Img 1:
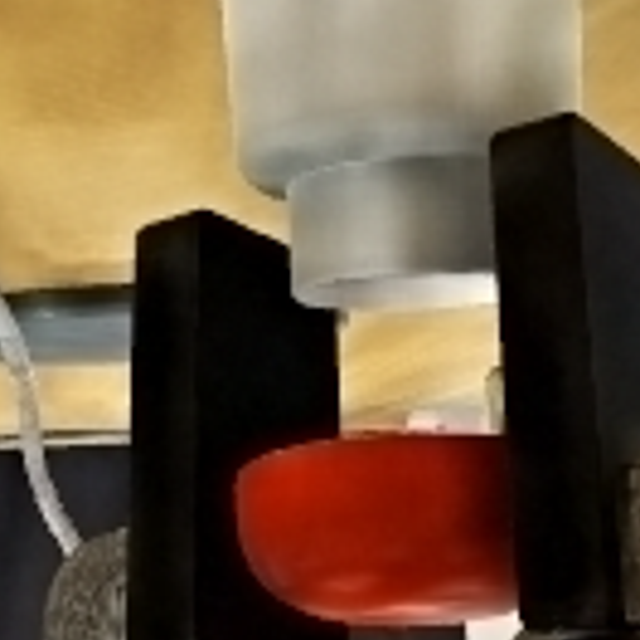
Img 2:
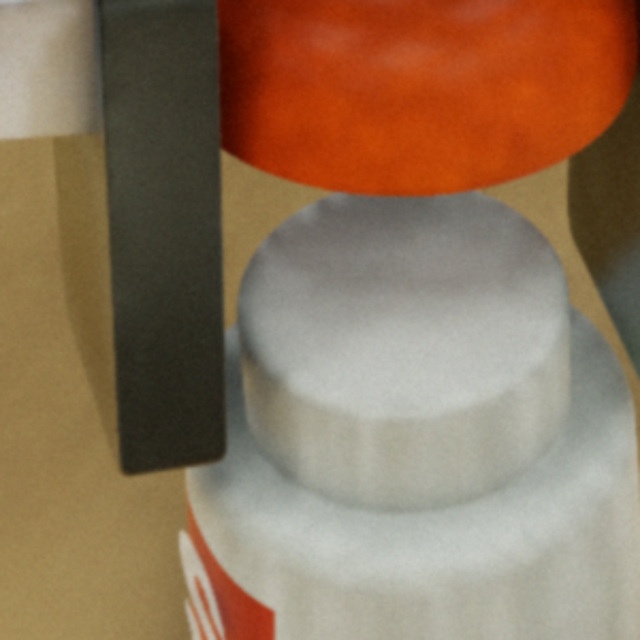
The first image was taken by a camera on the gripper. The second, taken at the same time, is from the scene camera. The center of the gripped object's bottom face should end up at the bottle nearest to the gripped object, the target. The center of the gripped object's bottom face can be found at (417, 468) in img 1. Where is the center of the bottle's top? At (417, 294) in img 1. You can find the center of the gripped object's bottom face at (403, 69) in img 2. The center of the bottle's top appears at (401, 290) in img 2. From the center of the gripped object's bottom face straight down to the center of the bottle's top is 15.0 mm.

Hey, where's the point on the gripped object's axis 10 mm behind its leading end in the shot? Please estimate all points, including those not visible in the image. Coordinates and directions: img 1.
(421, 593)

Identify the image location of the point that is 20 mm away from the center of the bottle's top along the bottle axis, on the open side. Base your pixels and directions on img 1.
(430, 529)

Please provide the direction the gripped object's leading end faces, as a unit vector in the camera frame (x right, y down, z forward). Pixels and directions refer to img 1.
[-0.04, -0.94, 0.34]

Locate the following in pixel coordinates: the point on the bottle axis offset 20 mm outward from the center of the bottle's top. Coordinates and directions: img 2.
(390, 63)

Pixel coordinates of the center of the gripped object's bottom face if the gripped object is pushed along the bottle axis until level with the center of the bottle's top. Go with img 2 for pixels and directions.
(411, 238)

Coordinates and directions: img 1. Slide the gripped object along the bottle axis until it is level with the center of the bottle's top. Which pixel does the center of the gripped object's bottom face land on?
(406, 287)

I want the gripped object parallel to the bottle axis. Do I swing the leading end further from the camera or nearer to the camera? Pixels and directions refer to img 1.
nearer

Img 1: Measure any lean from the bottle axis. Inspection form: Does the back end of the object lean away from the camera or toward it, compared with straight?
The back end leans 10° toward the camera.

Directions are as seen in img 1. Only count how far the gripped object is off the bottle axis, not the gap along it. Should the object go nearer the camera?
No

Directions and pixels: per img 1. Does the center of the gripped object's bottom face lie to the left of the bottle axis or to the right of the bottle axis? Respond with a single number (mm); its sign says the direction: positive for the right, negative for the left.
-0.8

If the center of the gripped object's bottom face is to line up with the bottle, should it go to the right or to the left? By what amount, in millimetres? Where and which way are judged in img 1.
right, 0.8 mm

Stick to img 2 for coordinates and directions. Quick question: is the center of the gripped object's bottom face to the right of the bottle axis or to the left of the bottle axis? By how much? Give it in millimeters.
right, 0.8 mm

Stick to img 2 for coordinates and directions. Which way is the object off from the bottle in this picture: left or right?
right
